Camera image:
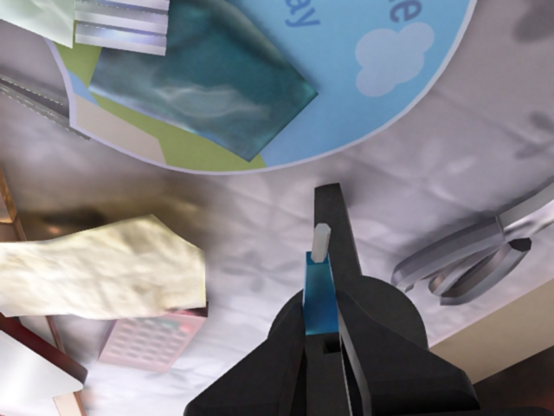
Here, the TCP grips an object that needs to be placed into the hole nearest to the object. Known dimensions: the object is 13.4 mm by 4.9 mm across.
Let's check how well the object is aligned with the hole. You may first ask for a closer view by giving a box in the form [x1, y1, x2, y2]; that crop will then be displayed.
[210, 166, 460, 416]
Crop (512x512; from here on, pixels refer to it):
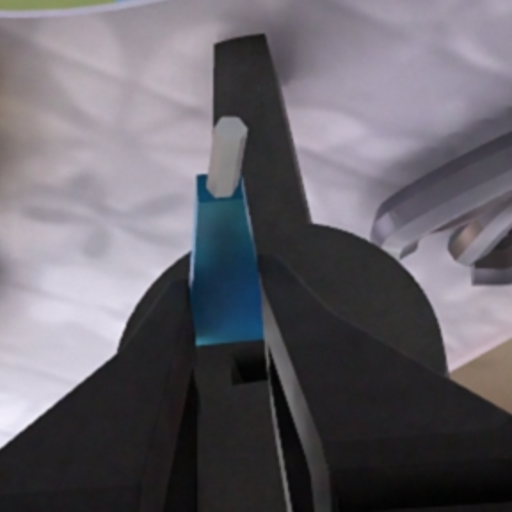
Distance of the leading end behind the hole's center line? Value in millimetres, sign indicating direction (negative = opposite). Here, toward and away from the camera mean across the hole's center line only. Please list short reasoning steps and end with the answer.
Leading end at [228, 331], hole at [272, 361]
Gap along the axis ≈ 27.1 mm
Pushed straight in, it lands at [261, 404]
Its miss has a component of 35.2 px toward the viewer
Scale that way ≈ 4.98 px/mm
Offset = 35.2 / 4.98 = 7.1 mm
Answer: -7.1
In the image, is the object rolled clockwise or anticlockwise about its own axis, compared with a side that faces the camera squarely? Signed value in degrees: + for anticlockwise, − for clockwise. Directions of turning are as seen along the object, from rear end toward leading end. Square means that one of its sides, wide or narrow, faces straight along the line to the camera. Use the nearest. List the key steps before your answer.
Across its leading end, its midline runs from [187, 333] to [269, 329]
Square to the camera, that would run from [187, 332] to [269, 330]
So it's rolled about 1° anticlockwise
Answer: 1
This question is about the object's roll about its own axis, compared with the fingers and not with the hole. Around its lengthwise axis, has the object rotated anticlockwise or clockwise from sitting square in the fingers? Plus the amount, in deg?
Clockwise, 1°
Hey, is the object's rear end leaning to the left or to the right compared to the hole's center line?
Right
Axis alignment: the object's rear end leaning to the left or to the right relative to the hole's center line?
Right
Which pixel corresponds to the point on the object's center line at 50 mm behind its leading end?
[221, 140]
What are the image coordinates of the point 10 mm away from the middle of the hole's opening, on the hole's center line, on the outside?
[261, 334]
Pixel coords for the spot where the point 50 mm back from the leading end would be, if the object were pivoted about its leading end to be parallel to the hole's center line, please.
[146, 150]
